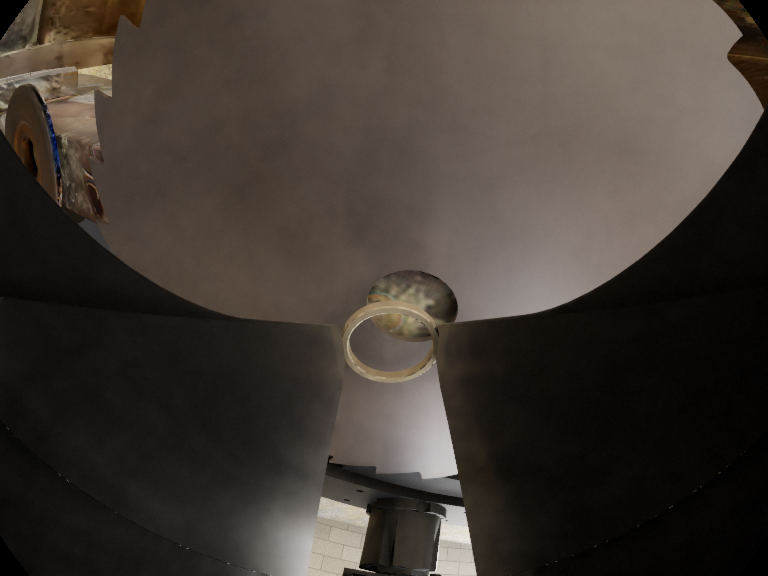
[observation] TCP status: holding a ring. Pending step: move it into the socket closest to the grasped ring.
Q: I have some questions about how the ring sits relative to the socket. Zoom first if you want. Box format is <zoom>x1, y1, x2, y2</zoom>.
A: <zoom>290, 220, 480, 410</zoom>
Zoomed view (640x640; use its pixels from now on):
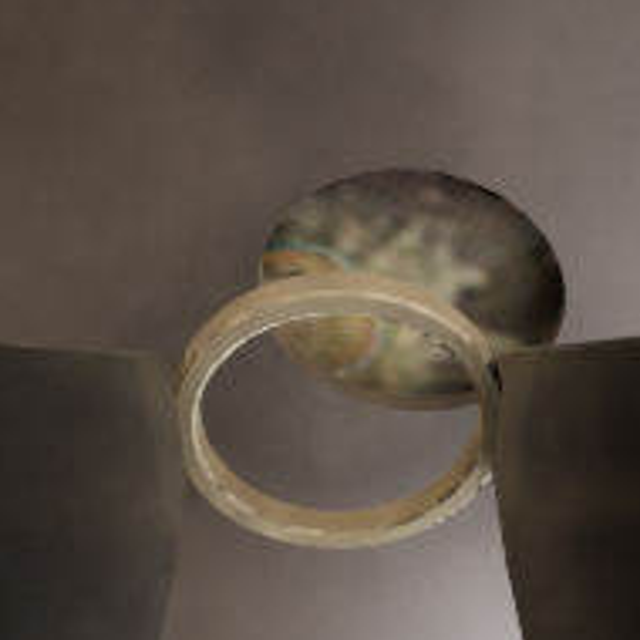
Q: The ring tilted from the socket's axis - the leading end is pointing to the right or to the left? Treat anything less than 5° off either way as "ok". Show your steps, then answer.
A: Leading end at [338, 410]
10 mm back along its center line: [339, 485]
If it were straight, that would be at [322, 492]
The difference has a component of 15.5 px to the right
At about 11.8 px/mm, that's 15.5 / 11.8 = 1.3 mm
Its rear end leans asin(1.3 / 10) = 7° that way, so its leading end points to the left
Answer: left
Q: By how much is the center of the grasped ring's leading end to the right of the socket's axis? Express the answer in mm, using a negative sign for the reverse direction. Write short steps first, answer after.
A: Leading end at [338, 410], socket at [410, 301]
Gap along the axis ≈ 12.8 mm
Pushed straight in, it lands at [356, 321]
Its miss has a component of 49.9 px to the left
Scale that way ≈ 10.02 px/mm
Offset = 49.9 / 10.02 = 5.0 mm
Answer: -5.0
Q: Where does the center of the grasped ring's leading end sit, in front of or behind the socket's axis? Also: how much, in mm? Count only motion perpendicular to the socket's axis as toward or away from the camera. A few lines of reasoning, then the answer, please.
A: Leading end at [338, 410], socket at [410, 301]
Gap along the axis ≈ 12.8 mm
Pushed straight in, it lands at [356, 321]
Its miss has a component of 29.1 px away from the viewer
Scale that way ≈ 7.69 px/mm
Offset = 29.1 / 7.69 = 3.8 mm
Answer: behind, 3.8 mm
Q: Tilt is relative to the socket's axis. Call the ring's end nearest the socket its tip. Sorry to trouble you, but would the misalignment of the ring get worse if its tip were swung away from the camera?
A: Yes
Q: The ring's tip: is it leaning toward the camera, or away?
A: away
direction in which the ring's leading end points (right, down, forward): [0.01, -0.49, 0.87]
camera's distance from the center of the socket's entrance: 10.5 cm
